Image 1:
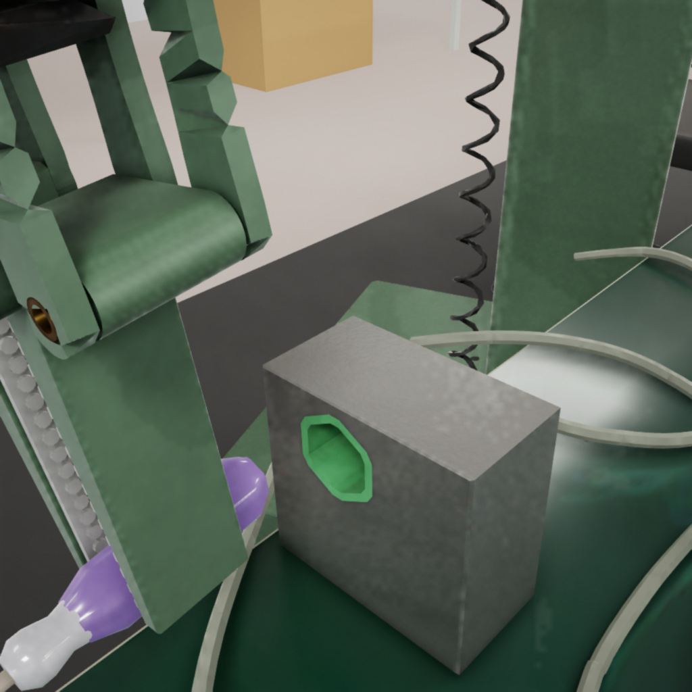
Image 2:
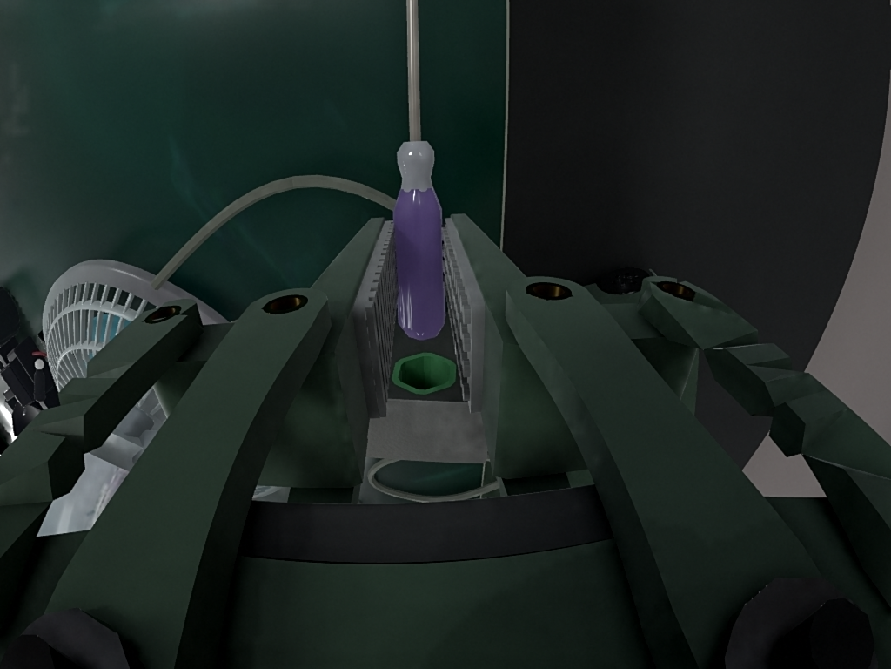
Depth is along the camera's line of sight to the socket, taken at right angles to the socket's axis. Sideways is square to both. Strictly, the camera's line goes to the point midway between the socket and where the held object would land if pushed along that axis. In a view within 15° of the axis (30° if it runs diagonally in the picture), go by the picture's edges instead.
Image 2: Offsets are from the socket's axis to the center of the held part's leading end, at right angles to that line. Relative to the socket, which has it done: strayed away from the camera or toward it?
toward
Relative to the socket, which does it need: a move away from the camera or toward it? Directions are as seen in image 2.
away
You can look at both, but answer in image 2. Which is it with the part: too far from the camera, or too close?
Too close to the camera, 11 mm.
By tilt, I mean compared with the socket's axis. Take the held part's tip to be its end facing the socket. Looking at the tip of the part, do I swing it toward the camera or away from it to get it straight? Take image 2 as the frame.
Away
